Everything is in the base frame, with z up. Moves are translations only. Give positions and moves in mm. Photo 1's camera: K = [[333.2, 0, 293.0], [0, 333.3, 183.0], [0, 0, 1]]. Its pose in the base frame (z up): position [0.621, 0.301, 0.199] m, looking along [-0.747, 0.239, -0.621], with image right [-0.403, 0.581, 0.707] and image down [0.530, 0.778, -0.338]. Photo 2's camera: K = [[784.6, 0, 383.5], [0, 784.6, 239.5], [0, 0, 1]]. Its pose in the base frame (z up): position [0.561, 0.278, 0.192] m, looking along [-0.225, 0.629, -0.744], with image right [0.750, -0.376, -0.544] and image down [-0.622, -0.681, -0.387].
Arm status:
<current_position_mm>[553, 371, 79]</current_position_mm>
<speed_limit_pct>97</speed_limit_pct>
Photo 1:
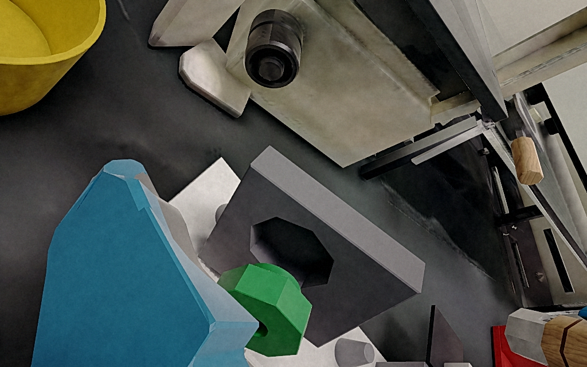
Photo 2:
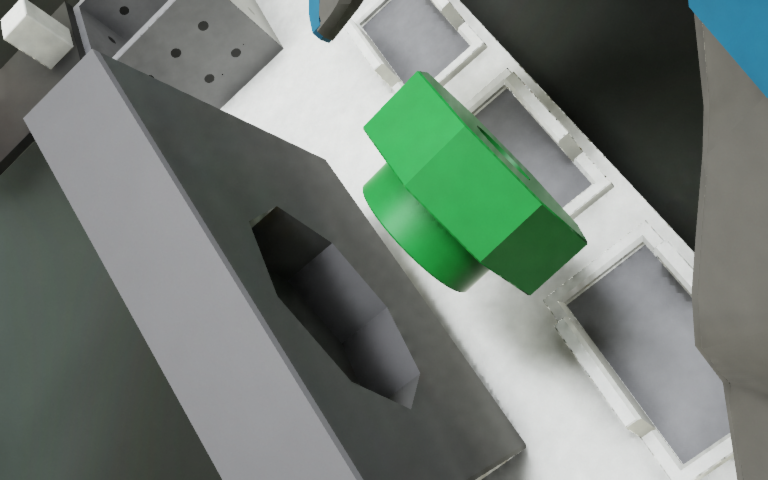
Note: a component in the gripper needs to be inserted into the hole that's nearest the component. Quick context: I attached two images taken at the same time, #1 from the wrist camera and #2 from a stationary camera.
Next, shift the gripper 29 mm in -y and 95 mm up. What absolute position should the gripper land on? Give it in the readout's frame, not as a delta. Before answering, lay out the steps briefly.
Now at [553, 371, 79]
Move by [0, -29, 95]
x: 553 + 0 = 553
y: 371 - 29 = 342
z: 79 + 95 = 174
So: [553, 342, 174]

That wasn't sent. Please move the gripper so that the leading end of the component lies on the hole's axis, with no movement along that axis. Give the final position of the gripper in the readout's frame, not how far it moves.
[553, 371, 78]
